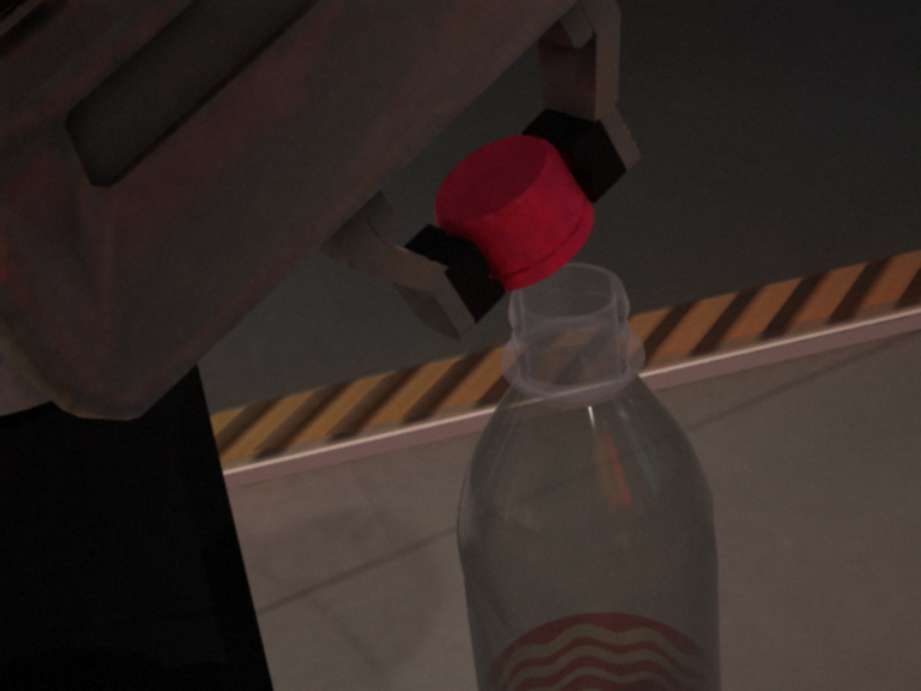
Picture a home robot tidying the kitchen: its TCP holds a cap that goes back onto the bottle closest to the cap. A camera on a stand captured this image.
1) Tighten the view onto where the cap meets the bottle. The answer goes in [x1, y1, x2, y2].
[390, 80, 700, 390]
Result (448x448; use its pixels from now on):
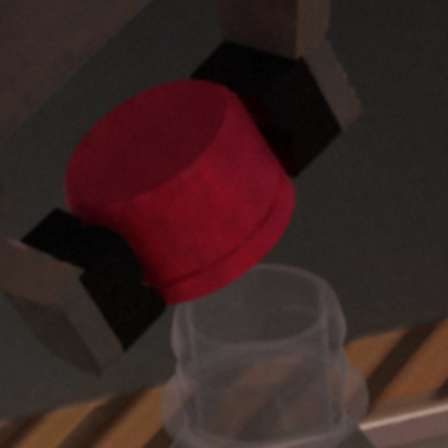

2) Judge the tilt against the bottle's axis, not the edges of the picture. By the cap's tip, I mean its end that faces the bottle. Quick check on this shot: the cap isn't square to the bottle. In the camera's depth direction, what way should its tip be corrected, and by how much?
Toward the camera, 6°

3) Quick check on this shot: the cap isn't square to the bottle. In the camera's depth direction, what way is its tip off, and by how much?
Away from the camera, 6°

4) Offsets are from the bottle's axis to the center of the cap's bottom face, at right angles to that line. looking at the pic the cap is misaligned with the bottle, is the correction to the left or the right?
to the right

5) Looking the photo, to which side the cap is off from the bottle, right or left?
Left

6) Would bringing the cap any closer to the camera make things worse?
No

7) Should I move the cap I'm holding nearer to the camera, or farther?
I should move it nearer.

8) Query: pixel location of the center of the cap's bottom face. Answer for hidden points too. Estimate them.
(203, 233)

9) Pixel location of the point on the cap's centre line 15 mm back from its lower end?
(158, 161)

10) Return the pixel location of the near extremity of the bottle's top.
(260, 351)

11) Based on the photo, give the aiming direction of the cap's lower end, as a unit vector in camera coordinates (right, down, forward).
[0.47, 0.68, 0.56]

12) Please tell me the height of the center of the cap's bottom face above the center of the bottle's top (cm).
1.13 cm

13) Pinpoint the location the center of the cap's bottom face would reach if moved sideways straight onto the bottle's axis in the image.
(250, 243)

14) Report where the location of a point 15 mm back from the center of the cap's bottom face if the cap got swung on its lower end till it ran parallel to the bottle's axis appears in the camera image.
(195, 146)

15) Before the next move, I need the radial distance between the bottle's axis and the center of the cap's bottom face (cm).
0.83 cm
